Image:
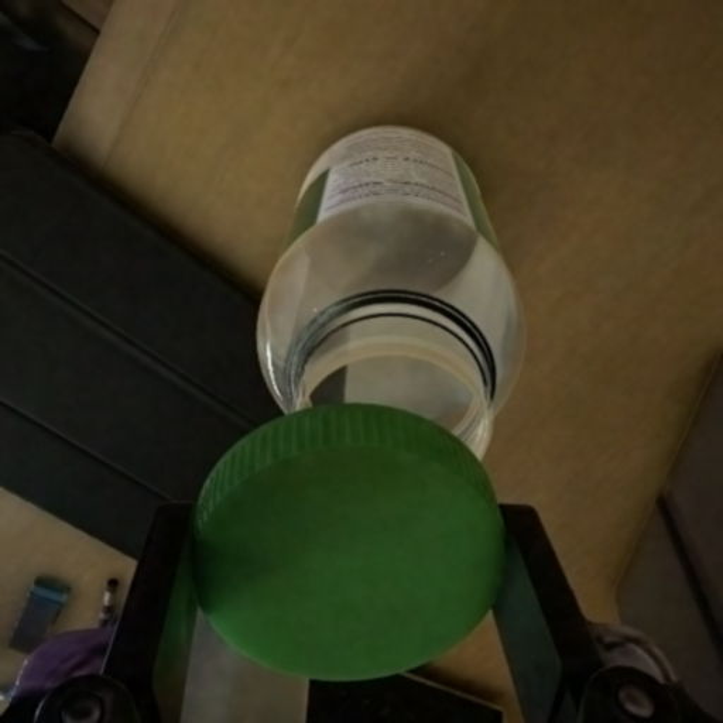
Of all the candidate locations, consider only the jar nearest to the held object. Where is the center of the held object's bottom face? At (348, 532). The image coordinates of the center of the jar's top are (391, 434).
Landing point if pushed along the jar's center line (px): (354, 427)
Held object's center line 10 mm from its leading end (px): (350, 569)
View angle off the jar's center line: 38.0 degrees
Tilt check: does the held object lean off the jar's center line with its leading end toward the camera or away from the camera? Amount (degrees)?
Away, 4.5 degrees
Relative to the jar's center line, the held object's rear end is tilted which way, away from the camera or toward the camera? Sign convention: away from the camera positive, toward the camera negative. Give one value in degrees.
-4.5
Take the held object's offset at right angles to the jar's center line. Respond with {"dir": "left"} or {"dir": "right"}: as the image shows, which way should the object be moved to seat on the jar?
{"dir": "right"}
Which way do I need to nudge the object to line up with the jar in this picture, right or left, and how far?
Right, 9 mm
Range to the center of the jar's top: 16.3 cm
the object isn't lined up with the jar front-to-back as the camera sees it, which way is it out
forward, toward the camera
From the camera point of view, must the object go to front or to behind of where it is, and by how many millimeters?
To behind, 2 mm
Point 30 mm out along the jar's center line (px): (392, 525)
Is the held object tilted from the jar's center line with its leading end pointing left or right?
Left
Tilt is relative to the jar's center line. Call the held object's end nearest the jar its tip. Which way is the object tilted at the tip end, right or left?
Left
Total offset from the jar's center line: 9 mm
